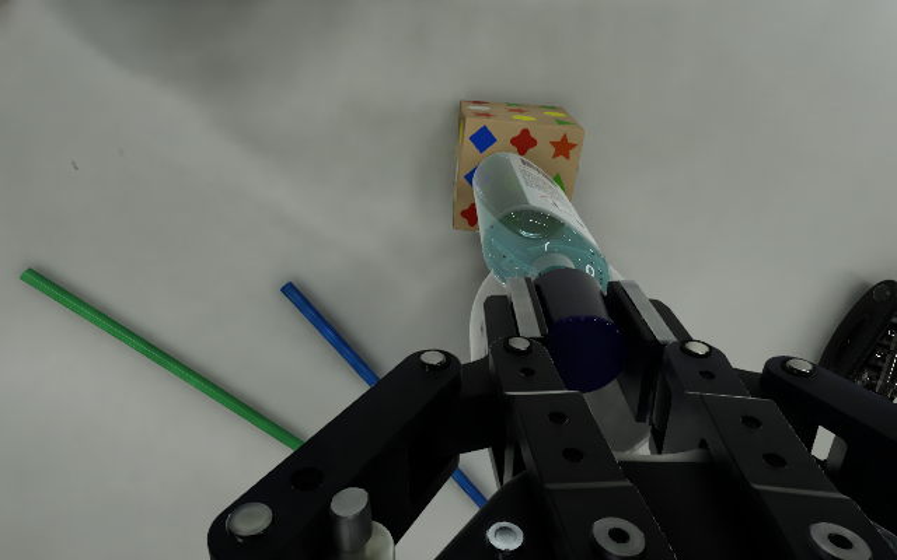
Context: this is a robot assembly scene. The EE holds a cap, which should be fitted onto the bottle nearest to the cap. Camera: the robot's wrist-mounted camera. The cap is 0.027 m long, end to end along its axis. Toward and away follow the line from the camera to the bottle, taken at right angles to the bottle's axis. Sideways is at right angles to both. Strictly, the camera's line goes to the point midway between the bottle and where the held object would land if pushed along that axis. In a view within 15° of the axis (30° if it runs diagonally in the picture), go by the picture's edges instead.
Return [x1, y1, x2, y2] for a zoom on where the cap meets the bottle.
[460, 200, 650, 390]
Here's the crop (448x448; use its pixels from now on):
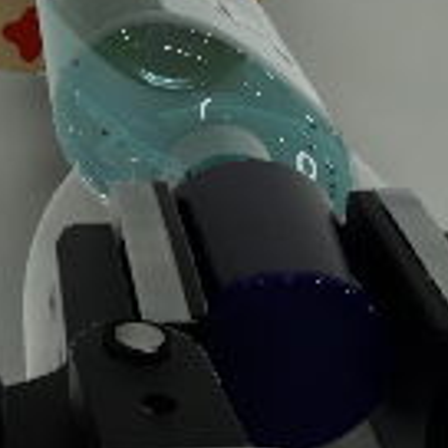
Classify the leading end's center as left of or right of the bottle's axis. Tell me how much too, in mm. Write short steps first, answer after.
Leading end at (241,242), bottle at (217,176)
Gap along the axis ≈ 21.5 mm
Pushed straight on, it lands at (213,172)
Its miss has a component of 2.2 px left
Scale that way ≈ 7.35 px/mm
Offset = 2.2 / 7.35 = 0.3 mm
Final answer: left, 0.3 mm
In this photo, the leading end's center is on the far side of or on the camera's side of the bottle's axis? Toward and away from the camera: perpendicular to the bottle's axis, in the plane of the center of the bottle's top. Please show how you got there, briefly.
Leading end at (241,242), bottle at (217,176)
Gap along the axis ≈ 21.5 mm
Pushed straight on, it lands at (213,172)
Its miss has a component of 5.4 px towards the camera
Scale that way ≈ 6.53 px/mm
Offset = 5.4 / 6.53 = 0.8 mm
Final answer: camera's side
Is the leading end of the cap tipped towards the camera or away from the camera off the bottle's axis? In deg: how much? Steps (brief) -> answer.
Leading end at (241,242)
20 mm back along its center line: (271,336)
If it were straight, that would be at (274,324)
The difference has a component of 10.4 px away from the camera
At about 7.71 px/mm, that's 10.4 / 7.71 = 1.3 mm
Its back end leans asin(1.3 / 20) = 4° that way, so its leading end points towards the camera
Final answer: towards, 4°
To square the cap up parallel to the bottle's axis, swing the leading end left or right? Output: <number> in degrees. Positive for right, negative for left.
-2
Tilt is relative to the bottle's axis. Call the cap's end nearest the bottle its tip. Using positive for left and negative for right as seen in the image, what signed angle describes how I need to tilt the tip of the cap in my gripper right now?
2°
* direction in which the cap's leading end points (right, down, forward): [0.00, -0.49, 0.87]
